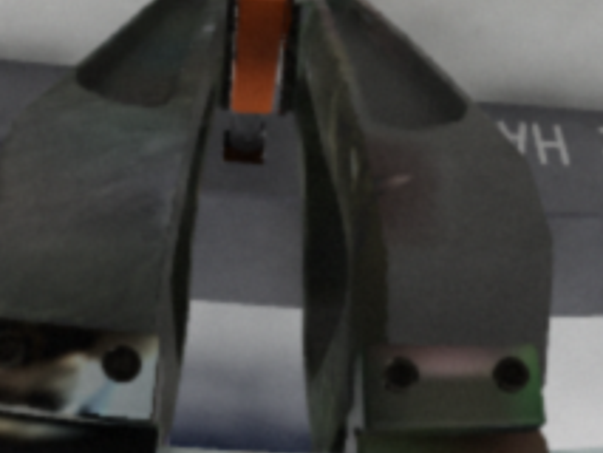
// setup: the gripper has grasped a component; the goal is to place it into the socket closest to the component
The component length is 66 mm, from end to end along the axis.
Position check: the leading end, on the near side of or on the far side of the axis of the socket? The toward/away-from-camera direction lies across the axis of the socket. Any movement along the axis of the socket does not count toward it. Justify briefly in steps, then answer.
Leading end at (246, 137), socket at (244, 147)
Gap along the axis ≈ 1.4 mm
Pushed straight in, it lands at (246, 141)
Its miss has a component of 5.8 px to the far side
Scale that way ≈ 3.29 px/mm
Offset = 5.8 / 3.29 = 1.8 mm
Answer: far side
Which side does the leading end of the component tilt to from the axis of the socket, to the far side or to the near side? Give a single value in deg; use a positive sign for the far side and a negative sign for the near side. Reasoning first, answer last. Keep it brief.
If it were straight, the component would be seen about 42° from end-on
It's seen about 28° from end-on
Its tail end leans 42 - 28 = 14° to the near side, so its leading end points to the far side
Answer: 14
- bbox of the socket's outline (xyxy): [222, 130, 265, 164]
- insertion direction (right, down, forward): [-0.09, 0.74, 0.66]
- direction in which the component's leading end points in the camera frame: [-0.06, 0.56, 0.82]
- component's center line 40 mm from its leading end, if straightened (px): (262, 1)
